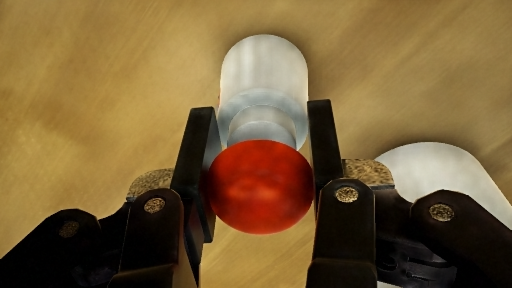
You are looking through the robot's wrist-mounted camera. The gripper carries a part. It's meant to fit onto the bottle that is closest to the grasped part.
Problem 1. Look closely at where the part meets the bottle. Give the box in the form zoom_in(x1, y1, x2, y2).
zoom_in(200, 90, 380, 270)
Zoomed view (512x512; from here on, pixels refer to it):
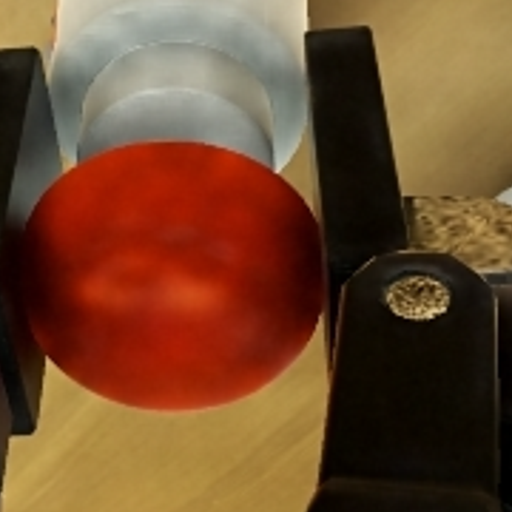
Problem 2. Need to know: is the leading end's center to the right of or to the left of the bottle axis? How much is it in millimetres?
0 mm
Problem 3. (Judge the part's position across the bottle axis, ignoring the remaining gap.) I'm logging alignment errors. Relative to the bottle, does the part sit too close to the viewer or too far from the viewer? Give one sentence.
It sits too close to the viewer.
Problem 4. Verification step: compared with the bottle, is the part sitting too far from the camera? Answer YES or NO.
NO
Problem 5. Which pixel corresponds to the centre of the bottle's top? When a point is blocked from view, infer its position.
(174, 173)
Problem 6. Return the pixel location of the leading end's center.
(172, 256)
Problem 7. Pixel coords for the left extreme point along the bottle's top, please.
(73, 169)
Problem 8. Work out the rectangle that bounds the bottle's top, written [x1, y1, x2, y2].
[76, 91, 273, 247]
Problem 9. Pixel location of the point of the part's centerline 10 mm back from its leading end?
(169, 330)
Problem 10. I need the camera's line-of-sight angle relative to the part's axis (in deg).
42.8°
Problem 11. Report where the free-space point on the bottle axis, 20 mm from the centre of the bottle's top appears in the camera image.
(169, 299)
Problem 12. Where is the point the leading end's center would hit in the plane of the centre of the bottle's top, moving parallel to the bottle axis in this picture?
(176, 156)
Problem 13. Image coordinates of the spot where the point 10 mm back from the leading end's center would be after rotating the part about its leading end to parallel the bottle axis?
(170, 328)
